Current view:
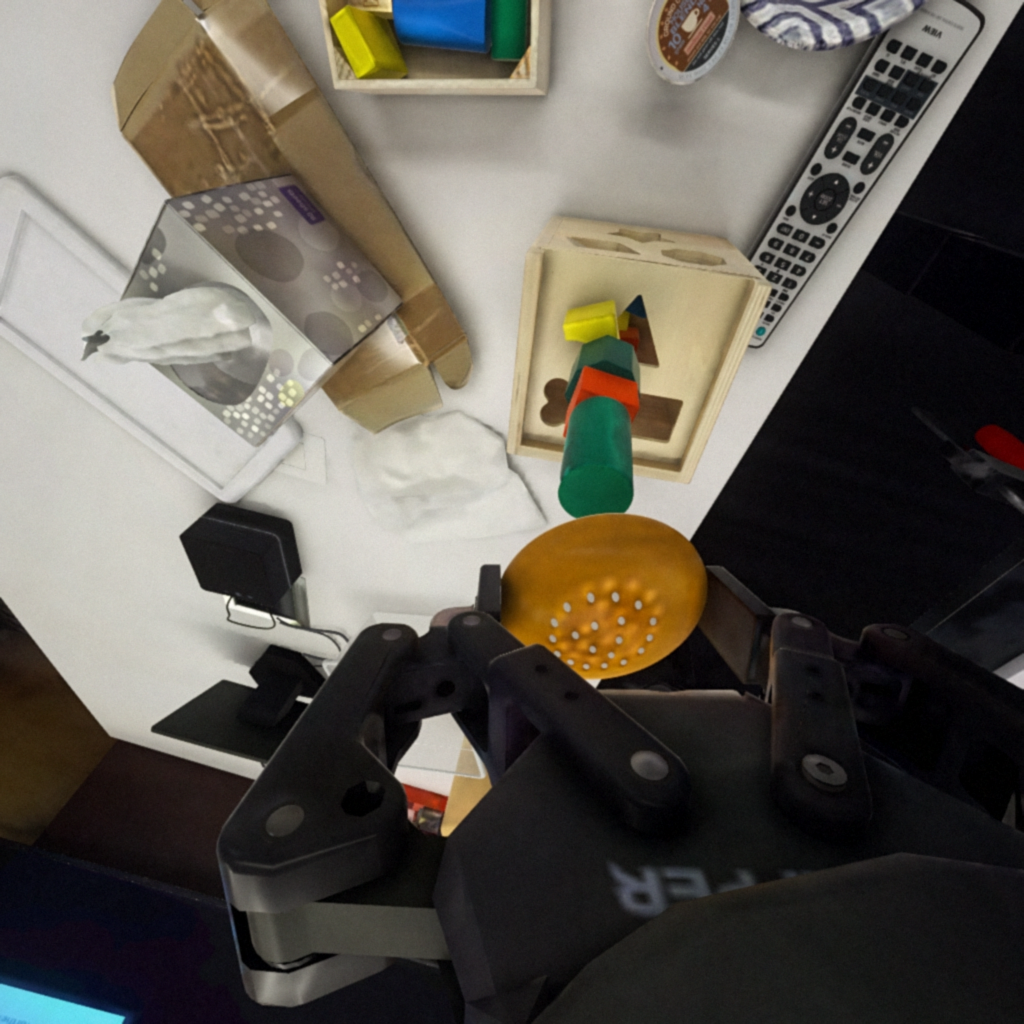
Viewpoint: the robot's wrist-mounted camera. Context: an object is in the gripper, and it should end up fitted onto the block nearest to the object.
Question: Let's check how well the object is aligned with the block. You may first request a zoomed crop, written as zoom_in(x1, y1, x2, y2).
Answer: zoom_in(440, 360, 810, 730)
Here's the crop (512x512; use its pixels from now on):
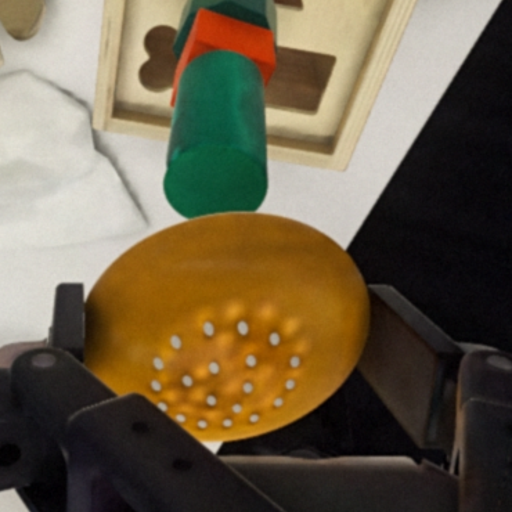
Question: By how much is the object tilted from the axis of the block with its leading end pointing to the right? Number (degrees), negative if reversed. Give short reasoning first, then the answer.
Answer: Leading end at (218, 324)
10 mm back along its center line: (227, 354)
If it were straight, that would be at (216, 355)
The difference has a component of 10.5 px to the right
At about 4.25 px/mm, that's 10.5 / 4.25 = 2.5 mm
Its tail end leans asin(2.5 / 10) = 14° that way, so its leading end points to the left
Answer: -14
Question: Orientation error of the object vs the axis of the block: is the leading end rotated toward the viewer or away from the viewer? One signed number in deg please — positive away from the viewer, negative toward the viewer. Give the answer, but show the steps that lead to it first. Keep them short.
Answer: Leading end at (218, 324)
10 mm back along its center line: (227, 354)
If it were straight, that would be at (216, 355)
The difference has a component of 1.5 px toward the viewer
At about 2.65 px/mm, that's 1.5 / 2.65 = 0.6 mm
Its tail end leans asin(0.6 / 10) = 3° that way, so its leading end points away from the viewer
Answer: +3
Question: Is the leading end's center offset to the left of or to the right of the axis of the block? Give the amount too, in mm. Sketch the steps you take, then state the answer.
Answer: Leading end at (218, 324), block at (214, 188)
Gap along the axis ≈ 42.4 mm
Pushed straight on, it lands at (222, 217)
Its miss has a component of 9.7 px to the right
Scale that way ≈ 3.42 px/mm
Offset = 9.7 / 3.42 = 2.8 mm
Answer: right, 2.8 mm
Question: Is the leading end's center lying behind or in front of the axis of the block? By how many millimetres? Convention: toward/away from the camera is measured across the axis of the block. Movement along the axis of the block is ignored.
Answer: behind, 10.7 mm
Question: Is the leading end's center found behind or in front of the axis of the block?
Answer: behind
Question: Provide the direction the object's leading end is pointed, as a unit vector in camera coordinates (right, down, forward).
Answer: [-0.07, -0.58, 0.81]
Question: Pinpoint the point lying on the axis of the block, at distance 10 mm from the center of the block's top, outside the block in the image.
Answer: (213, 209)
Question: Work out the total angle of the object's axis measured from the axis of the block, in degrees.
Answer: 15°
